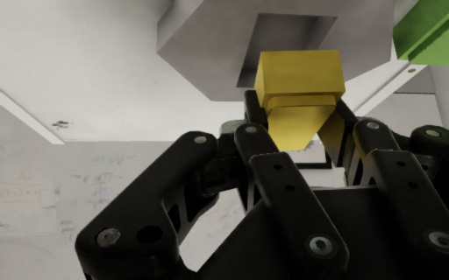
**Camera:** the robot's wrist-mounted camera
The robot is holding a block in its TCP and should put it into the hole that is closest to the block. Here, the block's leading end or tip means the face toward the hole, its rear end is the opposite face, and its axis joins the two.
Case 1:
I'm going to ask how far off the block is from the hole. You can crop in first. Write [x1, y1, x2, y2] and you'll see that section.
[219, 0, 449, 230]
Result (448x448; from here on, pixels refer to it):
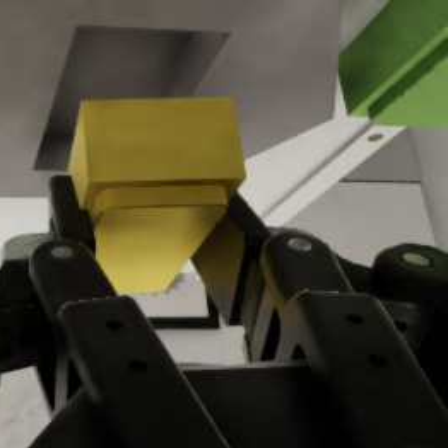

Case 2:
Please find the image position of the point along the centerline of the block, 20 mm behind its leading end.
(136, 243)

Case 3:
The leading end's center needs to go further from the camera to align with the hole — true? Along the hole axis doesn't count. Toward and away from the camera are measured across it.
yes

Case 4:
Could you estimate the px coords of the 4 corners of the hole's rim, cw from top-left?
(76, 24), (232, 32), (141, 172), (32, 170)

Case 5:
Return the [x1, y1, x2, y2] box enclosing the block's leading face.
[57, 96, 233, 223]

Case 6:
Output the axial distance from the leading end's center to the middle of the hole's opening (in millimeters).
21.1 mm

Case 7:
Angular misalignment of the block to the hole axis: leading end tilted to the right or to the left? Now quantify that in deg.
0°

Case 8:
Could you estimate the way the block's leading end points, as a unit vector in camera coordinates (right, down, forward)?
[-0.03, -0.94, 0.33]

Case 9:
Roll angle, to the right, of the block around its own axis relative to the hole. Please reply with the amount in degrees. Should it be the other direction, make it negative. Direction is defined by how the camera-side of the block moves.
-6

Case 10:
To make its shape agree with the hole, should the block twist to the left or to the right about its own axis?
right

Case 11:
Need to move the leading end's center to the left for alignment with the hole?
yes

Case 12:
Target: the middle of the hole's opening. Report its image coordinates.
(115, 113)

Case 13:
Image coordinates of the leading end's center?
(129, 171)

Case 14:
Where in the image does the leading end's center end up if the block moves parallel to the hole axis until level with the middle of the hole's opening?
(121, 101)

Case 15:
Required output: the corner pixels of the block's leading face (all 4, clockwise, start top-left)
(81, 99), (233, 96), (162, 220), (57, 223)

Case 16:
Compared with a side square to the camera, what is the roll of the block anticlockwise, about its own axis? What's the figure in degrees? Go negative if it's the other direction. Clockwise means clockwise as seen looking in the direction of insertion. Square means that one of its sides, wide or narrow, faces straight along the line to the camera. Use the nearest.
-13
